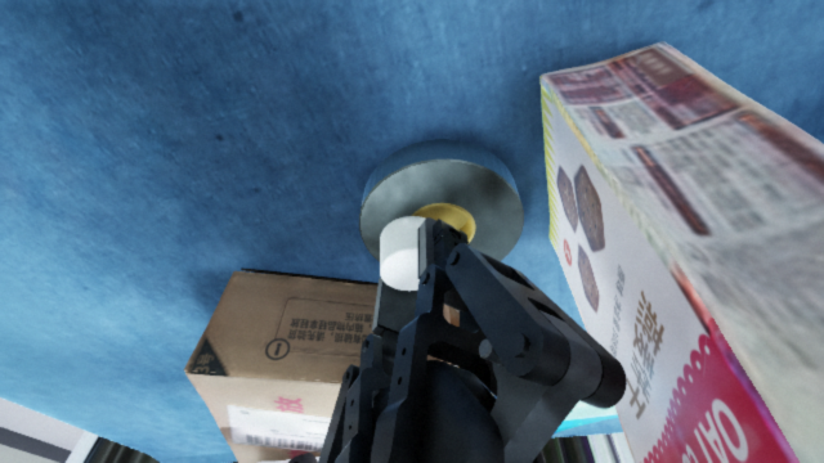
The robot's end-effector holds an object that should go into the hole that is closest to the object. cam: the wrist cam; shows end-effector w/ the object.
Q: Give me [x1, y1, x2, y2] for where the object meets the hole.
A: [330, 130, 550, 350]
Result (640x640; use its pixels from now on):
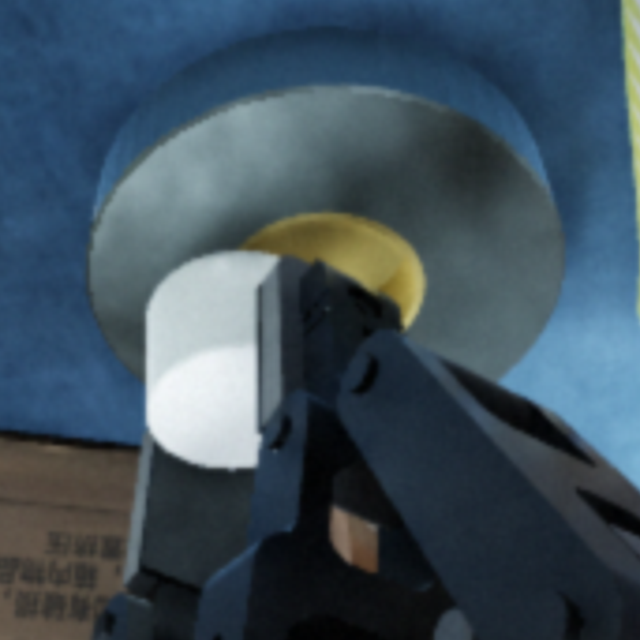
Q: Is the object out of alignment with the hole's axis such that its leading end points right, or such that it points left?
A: Left
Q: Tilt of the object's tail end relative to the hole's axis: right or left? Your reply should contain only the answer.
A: Right
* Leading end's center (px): (232, 311)
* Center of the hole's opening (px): (322, 292)
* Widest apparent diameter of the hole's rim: 186 px
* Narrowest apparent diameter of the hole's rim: 136 px
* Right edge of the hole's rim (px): (416, 291)
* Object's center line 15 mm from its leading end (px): (241, 373)
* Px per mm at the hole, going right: 5.4
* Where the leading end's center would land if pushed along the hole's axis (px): (232, 293)
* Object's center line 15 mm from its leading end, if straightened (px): (230, 371)
